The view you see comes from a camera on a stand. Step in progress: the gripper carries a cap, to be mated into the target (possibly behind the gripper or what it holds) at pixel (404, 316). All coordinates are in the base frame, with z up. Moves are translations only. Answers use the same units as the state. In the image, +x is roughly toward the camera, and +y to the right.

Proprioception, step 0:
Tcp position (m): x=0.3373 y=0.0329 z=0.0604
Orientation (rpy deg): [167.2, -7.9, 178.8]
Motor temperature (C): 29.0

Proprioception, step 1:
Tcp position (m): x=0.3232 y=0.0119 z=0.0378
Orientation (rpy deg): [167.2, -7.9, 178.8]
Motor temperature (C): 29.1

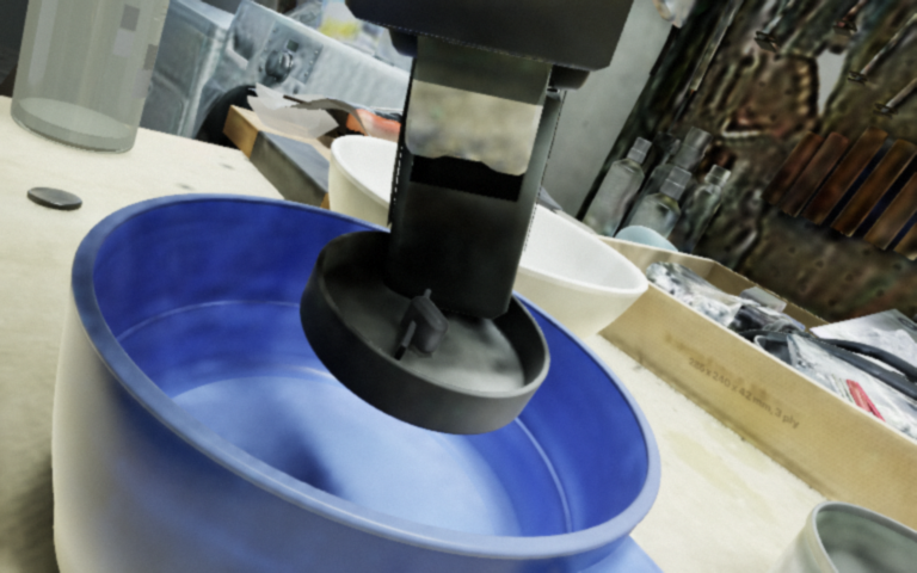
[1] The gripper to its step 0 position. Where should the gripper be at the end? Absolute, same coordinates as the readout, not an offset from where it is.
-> x=0.3373 y=0.0329 z=0.0604
